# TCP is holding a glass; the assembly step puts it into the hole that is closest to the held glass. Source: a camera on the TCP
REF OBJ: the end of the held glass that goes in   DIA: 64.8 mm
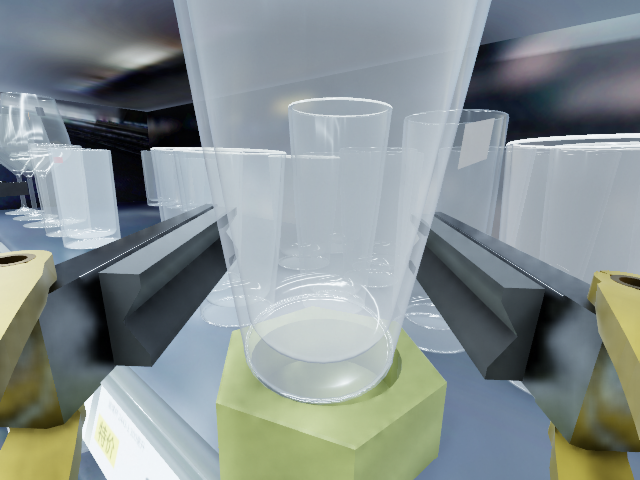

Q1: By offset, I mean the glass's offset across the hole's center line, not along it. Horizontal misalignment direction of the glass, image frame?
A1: left
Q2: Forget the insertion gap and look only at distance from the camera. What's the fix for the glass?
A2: Move it away from the camera.
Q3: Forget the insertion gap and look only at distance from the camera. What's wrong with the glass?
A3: Too close to the camera.
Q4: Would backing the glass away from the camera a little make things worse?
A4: No
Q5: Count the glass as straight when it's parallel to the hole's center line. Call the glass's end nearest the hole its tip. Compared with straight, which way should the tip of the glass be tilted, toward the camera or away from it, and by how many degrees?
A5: Toward the camera, 14°
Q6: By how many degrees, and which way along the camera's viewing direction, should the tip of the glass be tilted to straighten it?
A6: 14° toward the camera
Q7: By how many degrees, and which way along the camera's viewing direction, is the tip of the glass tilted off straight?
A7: 14° away from the camera
